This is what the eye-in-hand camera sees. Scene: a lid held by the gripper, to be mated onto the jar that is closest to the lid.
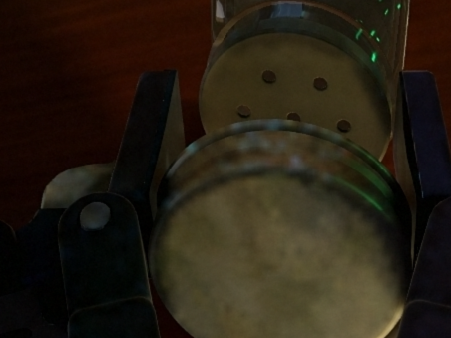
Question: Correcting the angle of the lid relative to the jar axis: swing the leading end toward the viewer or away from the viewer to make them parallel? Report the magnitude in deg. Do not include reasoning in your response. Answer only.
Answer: 2° toward
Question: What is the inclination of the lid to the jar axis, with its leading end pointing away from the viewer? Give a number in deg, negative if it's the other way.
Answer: 2
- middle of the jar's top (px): (292, 119)
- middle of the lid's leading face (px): (284, 228)
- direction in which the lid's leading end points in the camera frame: [0.04, -0.49, 0.87]
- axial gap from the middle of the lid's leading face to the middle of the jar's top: 33.9 mm
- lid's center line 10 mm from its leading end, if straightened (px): (277, 268)
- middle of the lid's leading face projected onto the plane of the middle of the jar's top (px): (302, 122)
